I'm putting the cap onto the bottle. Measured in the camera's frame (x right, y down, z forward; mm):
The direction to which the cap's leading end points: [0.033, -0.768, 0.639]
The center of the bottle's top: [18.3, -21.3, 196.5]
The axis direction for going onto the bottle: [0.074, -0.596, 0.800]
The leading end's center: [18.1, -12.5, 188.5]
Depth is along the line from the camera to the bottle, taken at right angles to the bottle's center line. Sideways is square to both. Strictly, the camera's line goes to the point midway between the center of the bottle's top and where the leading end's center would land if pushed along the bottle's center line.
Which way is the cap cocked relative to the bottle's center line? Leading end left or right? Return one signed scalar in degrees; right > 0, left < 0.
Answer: -1
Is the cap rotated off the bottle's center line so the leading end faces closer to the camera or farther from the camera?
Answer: Closer
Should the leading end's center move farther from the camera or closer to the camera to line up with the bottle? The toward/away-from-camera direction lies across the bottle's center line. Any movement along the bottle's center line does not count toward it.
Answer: Closer
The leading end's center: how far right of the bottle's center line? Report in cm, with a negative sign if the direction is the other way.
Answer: 0.05
